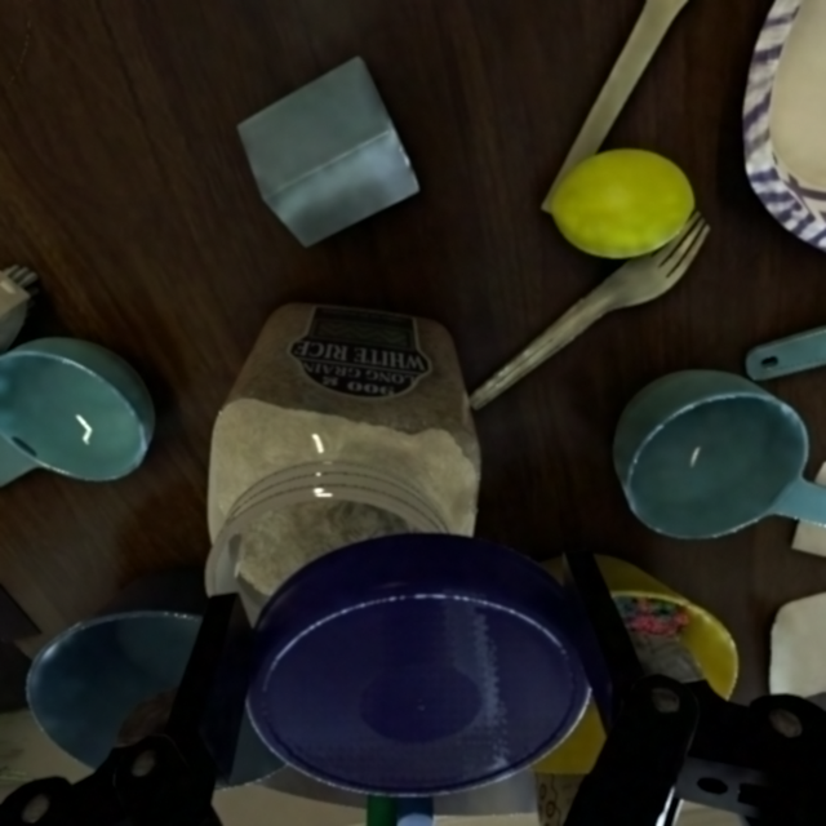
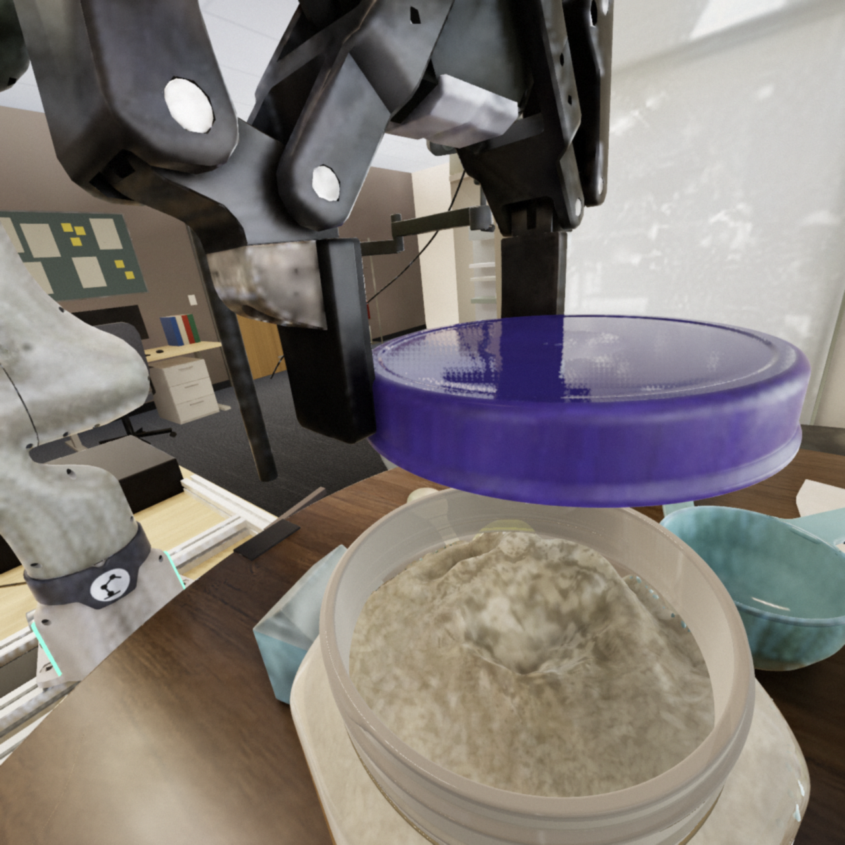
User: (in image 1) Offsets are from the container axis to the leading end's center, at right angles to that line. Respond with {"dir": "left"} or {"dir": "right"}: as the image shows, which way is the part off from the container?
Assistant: {"dir": "right"}

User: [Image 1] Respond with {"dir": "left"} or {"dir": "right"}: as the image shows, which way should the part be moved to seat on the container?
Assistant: {"dir": "left"}

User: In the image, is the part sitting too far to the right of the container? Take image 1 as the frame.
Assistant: Yes

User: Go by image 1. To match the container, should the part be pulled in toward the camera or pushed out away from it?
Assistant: Pushed out

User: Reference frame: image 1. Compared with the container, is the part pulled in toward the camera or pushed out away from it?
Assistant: Pulled in

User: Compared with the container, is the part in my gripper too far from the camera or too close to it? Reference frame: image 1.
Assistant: It's too close to the camera.
